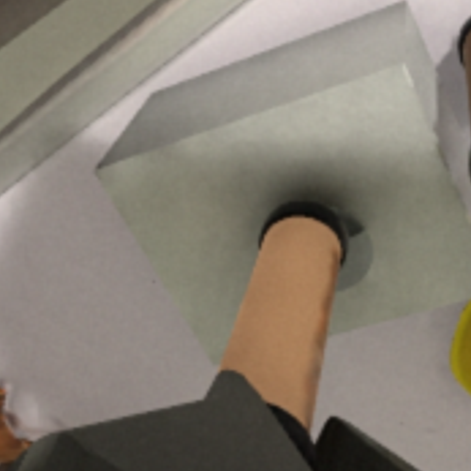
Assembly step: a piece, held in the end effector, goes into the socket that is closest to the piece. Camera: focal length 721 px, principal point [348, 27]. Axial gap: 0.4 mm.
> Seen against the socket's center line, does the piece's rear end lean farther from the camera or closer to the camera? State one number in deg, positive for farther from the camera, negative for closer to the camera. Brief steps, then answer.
Leading end at [305, 235]
30 mm back along its center line: [281, 343]
If it were straight, that would be at [280, 345]
The difference has a component of 1.5 px closer to the camera
At about 4.35 px/mm, that's 1.5 / 4.35 = 0.3 mm
Its rear end leans asin(0.3 / 30) = 1° that way, so its leading end points farther from the camera
Final answer: -1

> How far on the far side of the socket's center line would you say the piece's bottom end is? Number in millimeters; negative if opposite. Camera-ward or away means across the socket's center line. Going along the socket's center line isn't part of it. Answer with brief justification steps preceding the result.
Leading end at [305, 235], socket at [320, 250]
Gap along the axis ≈ 0.4 mm
Pushed straight in, it lands at [305, 234]
Its miss has a component of 12.4 px closer to the camera
Scale that way ≈ 3.8 px/mm
Offset = 12.4 / 3.8 = 3.3 mm
Final answer: -3.3
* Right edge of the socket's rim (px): [373, 261]
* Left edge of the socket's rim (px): [267, 239]
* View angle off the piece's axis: 38 deg
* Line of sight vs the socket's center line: 39 deg
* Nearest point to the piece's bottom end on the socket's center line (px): [319, 251]
